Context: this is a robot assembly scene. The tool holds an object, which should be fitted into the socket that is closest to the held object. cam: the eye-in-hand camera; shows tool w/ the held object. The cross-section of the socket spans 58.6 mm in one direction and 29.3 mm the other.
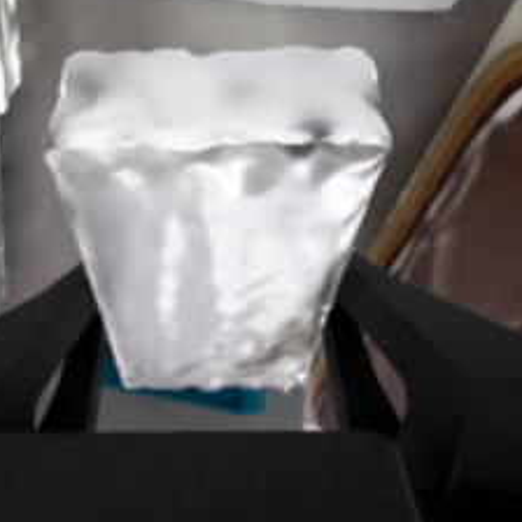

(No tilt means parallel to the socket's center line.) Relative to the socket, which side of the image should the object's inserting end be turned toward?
Left
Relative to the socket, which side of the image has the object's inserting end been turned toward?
Right
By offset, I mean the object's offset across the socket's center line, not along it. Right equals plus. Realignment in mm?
-10.7 mm
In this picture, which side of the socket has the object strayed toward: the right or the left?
It has strayed toward the right.
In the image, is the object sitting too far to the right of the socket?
Yes
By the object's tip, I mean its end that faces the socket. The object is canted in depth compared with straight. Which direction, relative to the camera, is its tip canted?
Away from the camera
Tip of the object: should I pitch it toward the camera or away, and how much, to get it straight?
Toward, 11.9°
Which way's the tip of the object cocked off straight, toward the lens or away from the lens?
Away
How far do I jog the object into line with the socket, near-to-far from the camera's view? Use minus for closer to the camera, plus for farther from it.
+10.4 mm
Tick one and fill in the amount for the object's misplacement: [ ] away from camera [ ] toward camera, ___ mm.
Toward camera, 10.4 mm
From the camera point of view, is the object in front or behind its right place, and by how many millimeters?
In front, 10.4 mm
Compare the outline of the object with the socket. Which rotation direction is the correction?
Clockwise
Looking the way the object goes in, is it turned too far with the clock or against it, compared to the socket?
Against it
